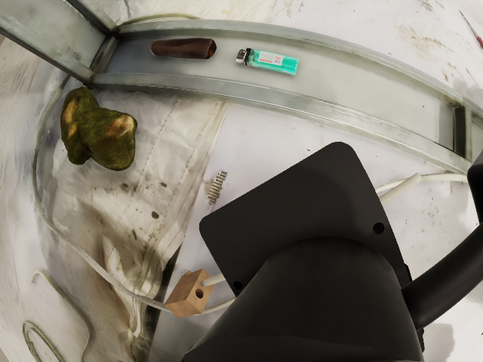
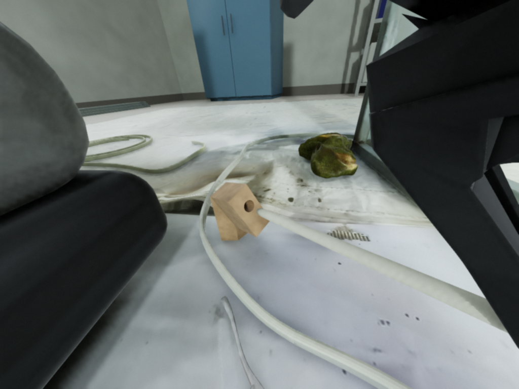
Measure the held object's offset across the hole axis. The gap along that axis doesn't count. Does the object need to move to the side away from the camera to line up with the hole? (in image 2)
No

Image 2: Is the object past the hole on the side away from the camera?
Yes

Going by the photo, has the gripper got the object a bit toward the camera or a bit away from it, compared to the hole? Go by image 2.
A bit away from the camera, 9.7 mm.

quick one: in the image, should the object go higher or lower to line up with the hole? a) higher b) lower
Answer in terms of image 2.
a

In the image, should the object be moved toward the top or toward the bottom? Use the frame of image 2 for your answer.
Top

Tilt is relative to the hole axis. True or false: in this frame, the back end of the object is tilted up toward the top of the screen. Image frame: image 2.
False

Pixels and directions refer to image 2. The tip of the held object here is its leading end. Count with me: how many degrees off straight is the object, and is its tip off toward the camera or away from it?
2 degrees, toward the camera.

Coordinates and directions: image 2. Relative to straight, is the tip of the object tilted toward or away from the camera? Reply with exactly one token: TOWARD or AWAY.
TOWARD
